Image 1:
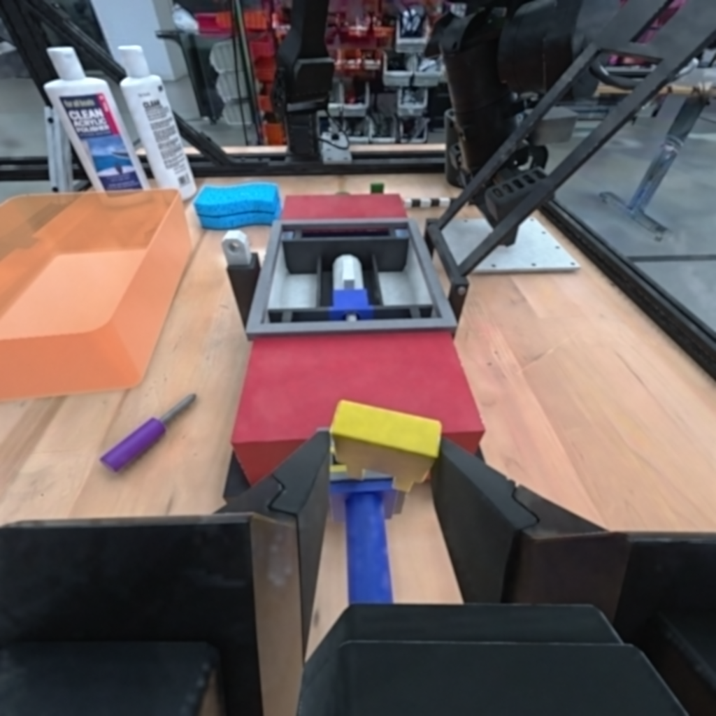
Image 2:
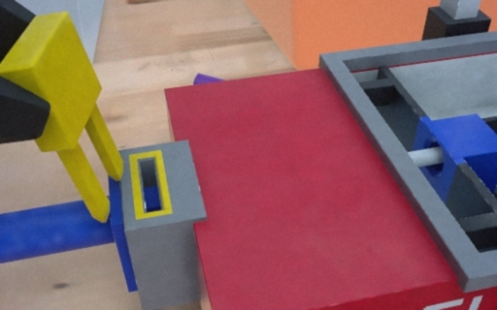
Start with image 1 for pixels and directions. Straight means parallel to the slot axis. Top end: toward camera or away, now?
toward
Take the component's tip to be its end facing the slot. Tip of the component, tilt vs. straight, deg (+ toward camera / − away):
-10.8°
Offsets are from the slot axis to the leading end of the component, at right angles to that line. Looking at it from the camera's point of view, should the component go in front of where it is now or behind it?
behind
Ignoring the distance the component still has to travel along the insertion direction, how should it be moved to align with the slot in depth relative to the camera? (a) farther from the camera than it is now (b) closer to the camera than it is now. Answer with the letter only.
a
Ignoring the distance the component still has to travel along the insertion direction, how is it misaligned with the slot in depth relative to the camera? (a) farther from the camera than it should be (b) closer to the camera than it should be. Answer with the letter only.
b
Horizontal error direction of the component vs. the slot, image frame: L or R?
R
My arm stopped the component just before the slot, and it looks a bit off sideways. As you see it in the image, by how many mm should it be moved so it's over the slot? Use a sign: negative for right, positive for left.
+7.8 mm
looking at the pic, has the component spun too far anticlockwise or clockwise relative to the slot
clockwise
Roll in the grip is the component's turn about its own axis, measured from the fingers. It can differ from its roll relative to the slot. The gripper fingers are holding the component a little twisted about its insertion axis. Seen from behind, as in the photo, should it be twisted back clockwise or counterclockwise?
Counterclockwise
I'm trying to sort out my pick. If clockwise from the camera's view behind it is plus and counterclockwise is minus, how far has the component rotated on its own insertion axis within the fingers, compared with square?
13.3°
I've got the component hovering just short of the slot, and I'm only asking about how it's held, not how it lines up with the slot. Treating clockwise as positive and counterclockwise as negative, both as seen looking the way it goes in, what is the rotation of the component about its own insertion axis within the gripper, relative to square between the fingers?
13.3°
